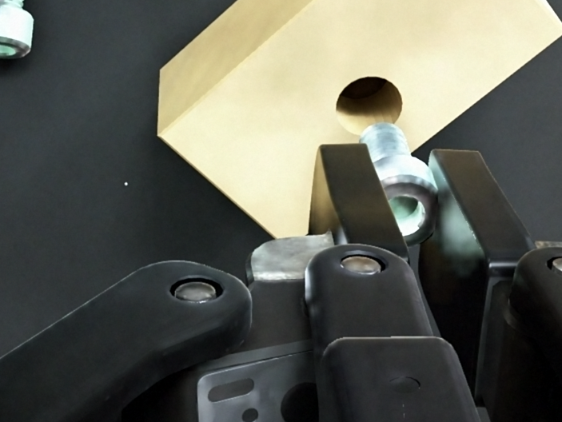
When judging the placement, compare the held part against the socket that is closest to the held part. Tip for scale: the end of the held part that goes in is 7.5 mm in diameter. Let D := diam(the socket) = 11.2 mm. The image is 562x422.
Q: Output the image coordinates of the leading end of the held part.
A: (382, 143)

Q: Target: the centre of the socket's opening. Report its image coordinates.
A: (369, 106)

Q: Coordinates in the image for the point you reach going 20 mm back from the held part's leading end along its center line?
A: (398, 202)

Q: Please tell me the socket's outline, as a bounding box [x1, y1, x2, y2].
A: [335, 76, 402, 135]

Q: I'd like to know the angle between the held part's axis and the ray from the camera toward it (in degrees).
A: 26°

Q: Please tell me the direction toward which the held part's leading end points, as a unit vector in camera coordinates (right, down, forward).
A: [-0.01, -0.46, 0.89]

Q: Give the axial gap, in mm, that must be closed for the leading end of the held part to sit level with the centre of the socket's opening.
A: 9.6 mm

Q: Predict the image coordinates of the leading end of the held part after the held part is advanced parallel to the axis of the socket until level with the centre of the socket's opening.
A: (373, 115)

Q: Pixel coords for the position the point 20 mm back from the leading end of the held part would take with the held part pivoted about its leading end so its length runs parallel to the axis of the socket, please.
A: (402, 211)

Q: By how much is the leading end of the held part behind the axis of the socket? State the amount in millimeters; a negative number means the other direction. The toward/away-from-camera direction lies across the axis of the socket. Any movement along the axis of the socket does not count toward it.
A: +1.9

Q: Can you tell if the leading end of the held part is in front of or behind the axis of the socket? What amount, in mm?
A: Behind, 1.9 mm

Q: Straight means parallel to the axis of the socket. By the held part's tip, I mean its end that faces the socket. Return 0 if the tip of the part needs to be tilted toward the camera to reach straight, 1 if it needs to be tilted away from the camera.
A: 0

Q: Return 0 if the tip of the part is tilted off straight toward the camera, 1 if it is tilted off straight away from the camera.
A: 1
